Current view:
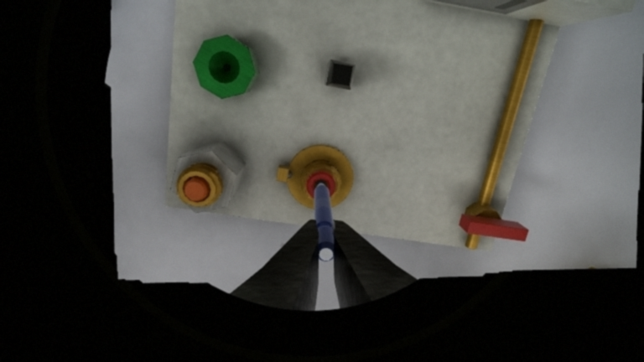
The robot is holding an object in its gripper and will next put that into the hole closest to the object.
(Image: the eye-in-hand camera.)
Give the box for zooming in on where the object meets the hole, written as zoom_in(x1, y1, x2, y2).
zoom_in(270, 130, 370, 230)
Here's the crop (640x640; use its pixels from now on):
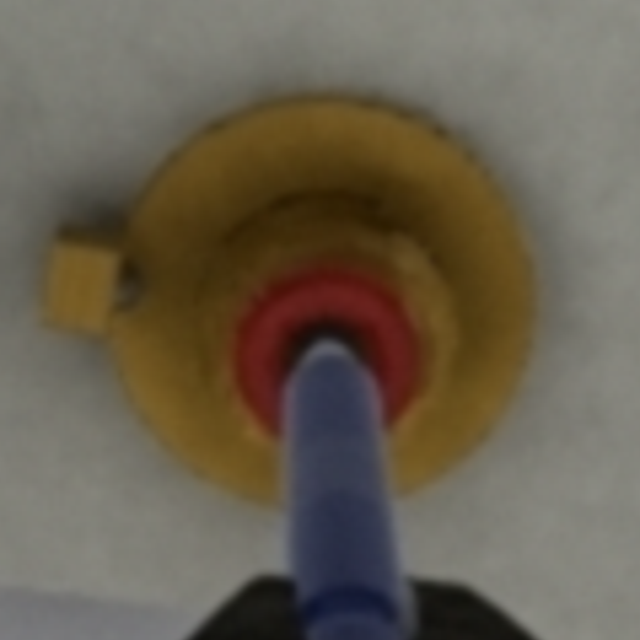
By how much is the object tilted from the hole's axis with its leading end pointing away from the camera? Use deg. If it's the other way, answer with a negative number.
-1
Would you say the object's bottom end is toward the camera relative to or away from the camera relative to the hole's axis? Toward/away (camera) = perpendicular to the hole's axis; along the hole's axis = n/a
Toward
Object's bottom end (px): [328, 359]
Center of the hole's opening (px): [328, 365]
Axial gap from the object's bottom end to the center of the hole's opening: 22.8 mm
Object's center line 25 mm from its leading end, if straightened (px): [337, 453]
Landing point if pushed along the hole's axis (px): [321, 291]
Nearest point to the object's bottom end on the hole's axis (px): [335, 440]
